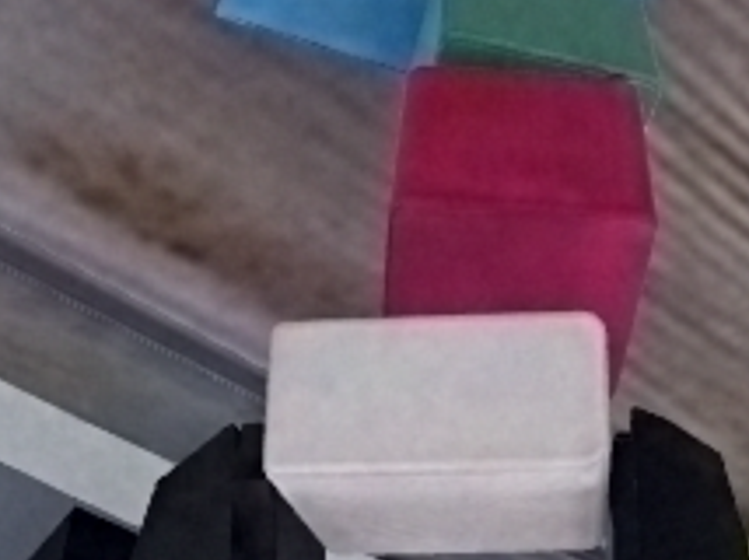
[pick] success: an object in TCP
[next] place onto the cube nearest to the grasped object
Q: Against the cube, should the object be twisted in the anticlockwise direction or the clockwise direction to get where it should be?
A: clockwise
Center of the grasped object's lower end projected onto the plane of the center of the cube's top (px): (453, 257)
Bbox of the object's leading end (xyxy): [268, 305, 604, 425]
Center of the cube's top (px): (511, 314)
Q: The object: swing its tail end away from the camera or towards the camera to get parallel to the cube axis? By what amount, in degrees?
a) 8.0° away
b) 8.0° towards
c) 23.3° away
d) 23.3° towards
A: d
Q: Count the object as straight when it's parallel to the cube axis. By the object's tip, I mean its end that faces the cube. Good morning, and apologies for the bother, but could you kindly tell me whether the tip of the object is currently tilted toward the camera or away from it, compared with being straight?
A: Toward
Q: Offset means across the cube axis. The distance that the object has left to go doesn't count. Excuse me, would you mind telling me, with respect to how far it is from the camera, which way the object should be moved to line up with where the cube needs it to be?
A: Farther from the camera
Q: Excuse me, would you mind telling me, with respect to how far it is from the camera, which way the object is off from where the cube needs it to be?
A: Too near the camera
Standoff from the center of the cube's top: 18 mm
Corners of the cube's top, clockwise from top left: (389, 199), (662, 221), (615, 412), (377, 397)
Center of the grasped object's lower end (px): (450, 372)
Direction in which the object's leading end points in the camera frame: [-0.02, -0.94, 0.34]
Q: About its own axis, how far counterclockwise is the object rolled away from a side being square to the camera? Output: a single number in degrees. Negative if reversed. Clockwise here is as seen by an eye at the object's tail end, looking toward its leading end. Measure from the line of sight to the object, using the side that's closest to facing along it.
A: 6.3
